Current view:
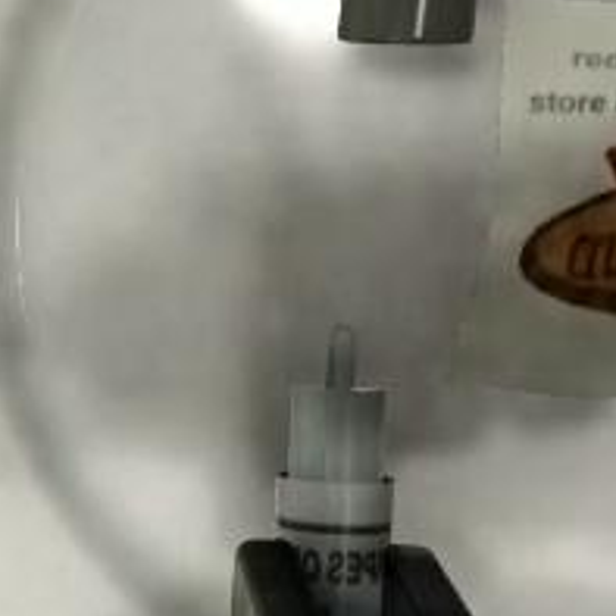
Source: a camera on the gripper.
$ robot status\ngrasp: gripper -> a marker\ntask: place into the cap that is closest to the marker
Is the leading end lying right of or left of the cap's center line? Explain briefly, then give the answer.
Leading end at (343, 323), cap at (404, 42)
Gap along the axis ≈ 32.1 mm
Pushed straight in, it lands at (369, 42)
Its miss has a component of 34.2 px left
Scale that way ≈ 9.15 px/mm
Offset = 34.2 / 9.15 = 3.7 mm
Answer: left
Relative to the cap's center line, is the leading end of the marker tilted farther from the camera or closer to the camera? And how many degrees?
farther, 13°
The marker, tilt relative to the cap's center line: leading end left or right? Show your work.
Leading end at (343, 323)
30 mm back along its center line: (330, 569)
If it were straight, that would be at (321, 553)
The difference has a component of 10.3 px right
At about 8.17 px/mm, that's 10.3 / 8.17 = 1.3 mm
Its rear end leans asin(1.3 / 30) = 2° that way, so its leading end points left
Answer: left
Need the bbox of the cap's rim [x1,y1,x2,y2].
[350, 40, 459, 45]
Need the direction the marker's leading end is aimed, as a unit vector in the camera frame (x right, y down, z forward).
[0.02, -0.99, -0.13]
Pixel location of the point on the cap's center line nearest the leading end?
(375, 321)
